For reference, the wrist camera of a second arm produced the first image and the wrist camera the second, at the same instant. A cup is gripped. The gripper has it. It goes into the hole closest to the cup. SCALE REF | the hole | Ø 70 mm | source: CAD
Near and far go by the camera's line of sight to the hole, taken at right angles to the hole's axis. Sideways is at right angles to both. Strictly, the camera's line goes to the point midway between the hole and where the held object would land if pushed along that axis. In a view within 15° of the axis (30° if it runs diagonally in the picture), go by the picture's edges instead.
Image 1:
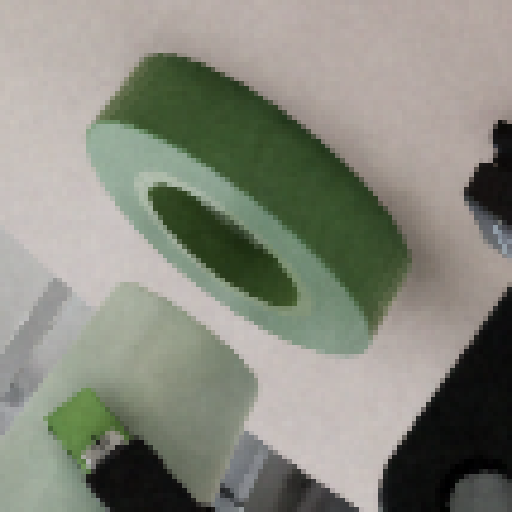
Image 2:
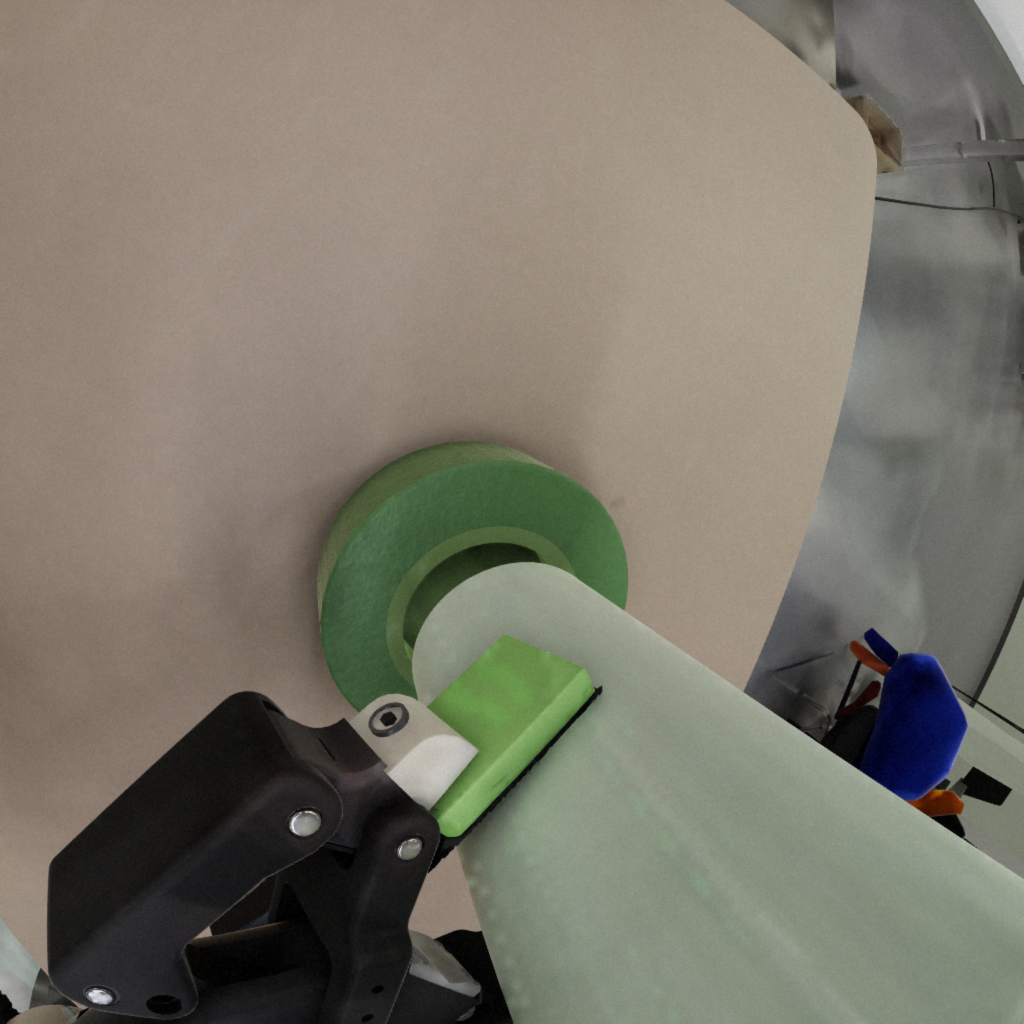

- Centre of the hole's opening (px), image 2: (488, 623)
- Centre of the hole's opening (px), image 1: (222, 247)
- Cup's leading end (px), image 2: (508, 651)
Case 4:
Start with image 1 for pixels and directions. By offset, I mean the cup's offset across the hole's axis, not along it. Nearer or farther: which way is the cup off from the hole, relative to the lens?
Farther
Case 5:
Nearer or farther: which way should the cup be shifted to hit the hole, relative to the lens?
Nearer
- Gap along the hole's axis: 38 mm
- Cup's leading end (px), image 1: (188, 337)
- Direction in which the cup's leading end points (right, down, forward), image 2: [-0.35, -0.30, 0.89]
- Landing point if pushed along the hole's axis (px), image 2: (474, 599)
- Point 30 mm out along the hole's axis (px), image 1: (186, 303)
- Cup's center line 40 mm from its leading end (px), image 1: (142, 416)
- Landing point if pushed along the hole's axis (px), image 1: (232, 265)
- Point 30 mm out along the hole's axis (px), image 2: (515, 663)
